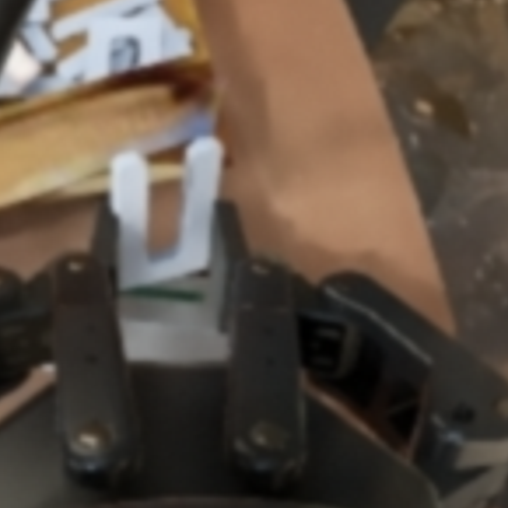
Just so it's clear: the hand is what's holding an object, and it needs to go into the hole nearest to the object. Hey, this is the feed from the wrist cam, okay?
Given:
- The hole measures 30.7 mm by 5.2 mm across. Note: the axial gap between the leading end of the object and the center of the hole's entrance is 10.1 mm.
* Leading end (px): (160, 275)
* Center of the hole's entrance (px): (148, 292)
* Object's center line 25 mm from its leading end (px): (164, 218)
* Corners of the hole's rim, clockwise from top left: (103, 283), (195, 292), (194, 301), (100, 291)
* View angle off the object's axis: 41°
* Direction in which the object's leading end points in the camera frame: [-0.07, 0.68, 0.73]
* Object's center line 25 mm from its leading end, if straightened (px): (164, 202)
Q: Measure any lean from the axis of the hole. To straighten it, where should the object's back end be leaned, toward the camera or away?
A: It should be leaned away from the camera.
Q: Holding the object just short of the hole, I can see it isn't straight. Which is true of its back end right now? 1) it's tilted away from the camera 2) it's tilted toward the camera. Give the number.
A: 2
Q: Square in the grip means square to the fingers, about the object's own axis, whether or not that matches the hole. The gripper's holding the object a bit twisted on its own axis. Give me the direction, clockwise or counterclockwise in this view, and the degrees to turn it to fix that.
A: Clockwise, 21°
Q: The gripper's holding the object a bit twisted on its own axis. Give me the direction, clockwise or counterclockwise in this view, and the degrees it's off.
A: Counterclockwise, 21°
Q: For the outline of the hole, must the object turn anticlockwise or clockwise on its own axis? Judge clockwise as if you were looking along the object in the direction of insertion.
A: Clockwise
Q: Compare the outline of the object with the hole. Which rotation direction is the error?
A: Counterclockwise
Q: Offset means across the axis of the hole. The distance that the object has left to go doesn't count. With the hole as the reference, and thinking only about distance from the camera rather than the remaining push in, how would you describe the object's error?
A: Closer to the camera than the target
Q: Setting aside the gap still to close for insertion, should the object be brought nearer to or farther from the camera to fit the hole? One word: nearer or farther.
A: farther
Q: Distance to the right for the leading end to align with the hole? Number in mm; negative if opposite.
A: -4
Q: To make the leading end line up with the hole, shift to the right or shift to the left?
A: Left
